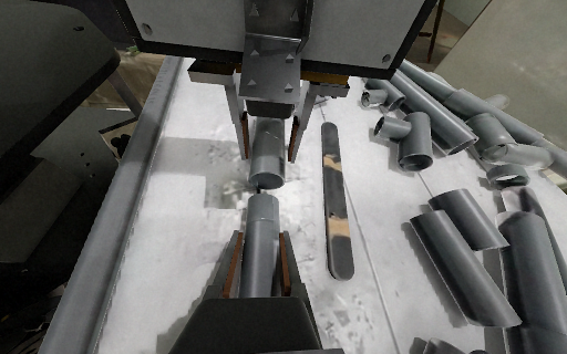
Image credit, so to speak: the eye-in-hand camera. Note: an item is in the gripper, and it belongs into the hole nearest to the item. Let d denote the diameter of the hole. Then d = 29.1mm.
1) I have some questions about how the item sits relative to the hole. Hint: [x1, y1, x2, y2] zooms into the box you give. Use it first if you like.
[160, 130, 360, 330]
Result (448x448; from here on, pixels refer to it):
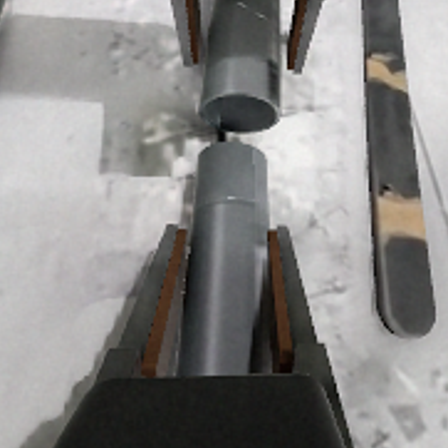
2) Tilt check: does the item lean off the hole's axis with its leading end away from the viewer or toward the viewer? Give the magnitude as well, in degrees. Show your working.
If it were straight, the item would be seen about 68° from end-on
It's seen about 59° from end-on
Its rear end leans 68 - 59 = 9° toward the viewer, so its leading end points away from the viewer
=> Away, 9 degrees
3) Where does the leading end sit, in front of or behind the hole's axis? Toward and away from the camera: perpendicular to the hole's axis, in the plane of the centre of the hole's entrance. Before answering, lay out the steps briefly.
Leading end at (232, 161), hole at (240, 113)
Gap along the axis ≈ 18.1 mm
Pushed straight in, it lands at (235, 119)
Its miss has a component of 6.1 px away from the viewer
Scale that way ≈ 1.2 px/mm
Offset = 6.1 / 1.2 = 5.1 mm
=> Behind
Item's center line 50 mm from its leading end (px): (224, 305)
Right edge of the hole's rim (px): (276, 116)
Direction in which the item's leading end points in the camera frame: [-0.03, -0.77, 0.64]
